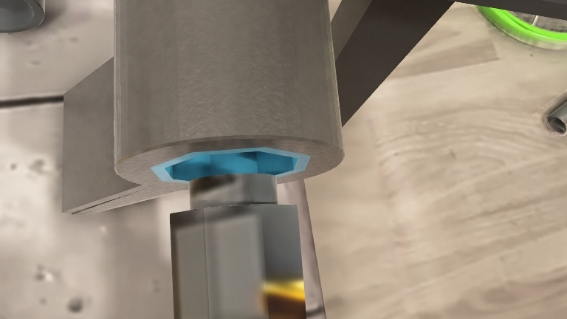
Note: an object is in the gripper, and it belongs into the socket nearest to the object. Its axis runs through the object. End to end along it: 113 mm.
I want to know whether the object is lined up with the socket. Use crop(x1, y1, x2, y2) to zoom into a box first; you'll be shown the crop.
crop(70, 19, 370, 319)
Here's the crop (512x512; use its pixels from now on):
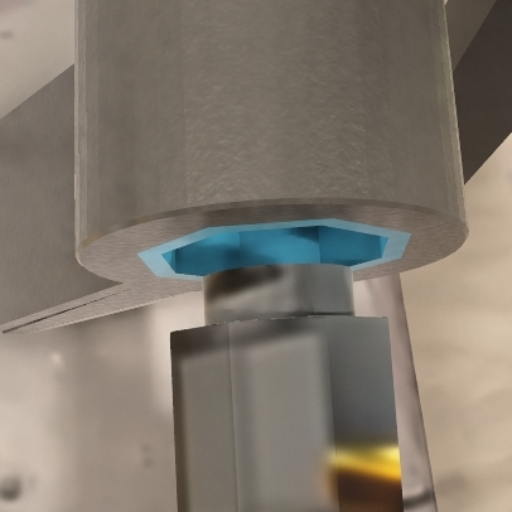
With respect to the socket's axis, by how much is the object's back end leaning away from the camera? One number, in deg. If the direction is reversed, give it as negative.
5
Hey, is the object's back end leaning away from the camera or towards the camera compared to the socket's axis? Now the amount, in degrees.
5° away
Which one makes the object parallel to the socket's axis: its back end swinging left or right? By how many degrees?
0°
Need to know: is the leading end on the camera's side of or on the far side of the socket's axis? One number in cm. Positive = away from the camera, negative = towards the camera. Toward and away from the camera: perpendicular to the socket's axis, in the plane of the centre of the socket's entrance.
0.0
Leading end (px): [277, 273]
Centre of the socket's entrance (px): [277, 256]
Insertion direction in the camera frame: [-0.08, -0.97, 0.23]
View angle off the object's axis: 83°
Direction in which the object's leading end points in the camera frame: [-0.07, -0.99, 0.15]
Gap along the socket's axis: 0.3 cm
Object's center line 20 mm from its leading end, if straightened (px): [285, 414]
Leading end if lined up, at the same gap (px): [278, 273]
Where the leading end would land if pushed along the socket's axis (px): [276, 256]
